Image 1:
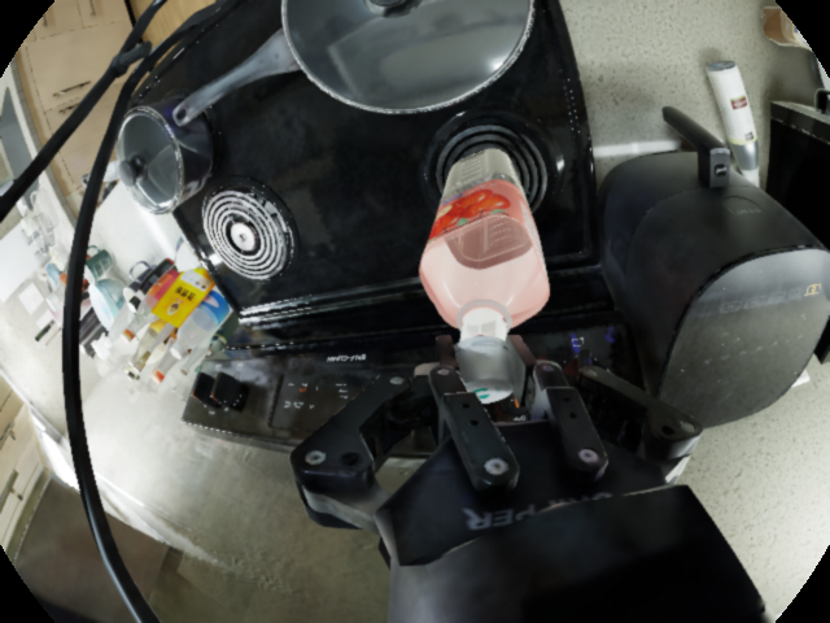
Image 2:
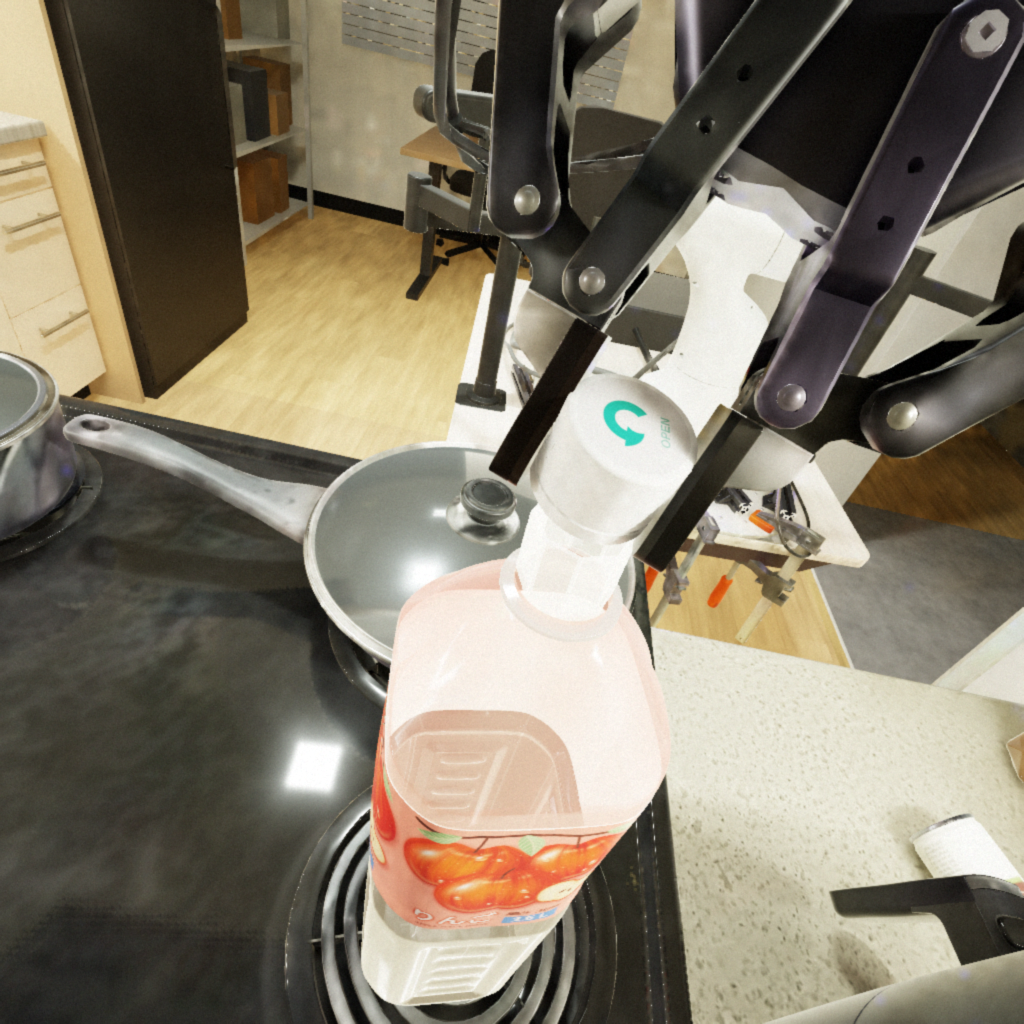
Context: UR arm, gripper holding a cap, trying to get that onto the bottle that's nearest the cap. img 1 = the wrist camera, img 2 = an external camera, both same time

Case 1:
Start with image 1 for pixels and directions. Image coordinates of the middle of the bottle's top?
(482, 350)

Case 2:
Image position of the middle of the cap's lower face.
(479, 352)

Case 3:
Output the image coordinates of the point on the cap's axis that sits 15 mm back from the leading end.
(482, 378)

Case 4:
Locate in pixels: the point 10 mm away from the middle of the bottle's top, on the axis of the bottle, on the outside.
(481, 364)

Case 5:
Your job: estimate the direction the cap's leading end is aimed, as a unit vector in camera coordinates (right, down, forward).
[0.00, -0.78, 0.62]

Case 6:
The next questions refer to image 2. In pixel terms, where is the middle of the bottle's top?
(584, 522)

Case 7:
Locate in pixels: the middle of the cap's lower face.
(591, 487)

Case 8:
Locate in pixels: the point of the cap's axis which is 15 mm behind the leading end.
(618, 448)

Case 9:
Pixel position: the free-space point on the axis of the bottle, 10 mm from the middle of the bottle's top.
(596, 490)

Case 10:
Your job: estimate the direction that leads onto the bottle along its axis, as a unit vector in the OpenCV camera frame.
[-0.19, 0.74, 0.65]

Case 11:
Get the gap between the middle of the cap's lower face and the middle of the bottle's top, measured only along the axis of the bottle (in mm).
6 mm

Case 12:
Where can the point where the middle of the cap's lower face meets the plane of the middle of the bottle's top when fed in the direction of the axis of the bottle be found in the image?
(584, 508)

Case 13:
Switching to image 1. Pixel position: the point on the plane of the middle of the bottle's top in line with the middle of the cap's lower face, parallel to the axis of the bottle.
(480, 343)

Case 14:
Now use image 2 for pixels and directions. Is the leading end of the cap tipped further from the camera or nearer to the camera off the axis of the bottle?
further

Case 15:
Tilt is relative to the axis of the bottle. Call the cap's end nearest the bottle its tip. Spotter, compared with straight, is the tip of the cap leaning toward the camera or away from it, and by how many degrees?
Away from the camera, 11.6°

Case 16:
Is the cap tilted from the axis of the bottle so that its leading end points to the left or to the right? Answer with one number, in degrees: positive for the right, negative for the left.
-9.7

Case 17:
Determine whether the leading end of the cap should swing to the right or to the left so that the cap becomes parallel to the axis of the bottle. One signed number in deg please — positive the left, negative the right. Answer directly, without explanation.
-9.7

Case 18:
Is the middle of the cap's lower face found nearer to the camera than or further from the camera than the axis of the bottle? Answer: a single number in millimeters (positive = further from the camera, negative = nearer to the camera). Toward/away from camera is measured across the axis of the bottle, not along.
5

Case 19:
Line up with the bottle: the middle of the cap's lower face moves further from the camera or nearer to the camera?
nearer

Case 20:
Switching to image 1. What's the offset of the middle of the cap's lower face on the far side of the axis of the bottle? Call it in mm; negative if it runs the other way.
-5

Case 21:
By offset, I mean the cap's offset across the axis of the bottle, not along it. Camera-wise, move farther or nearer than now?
Farther
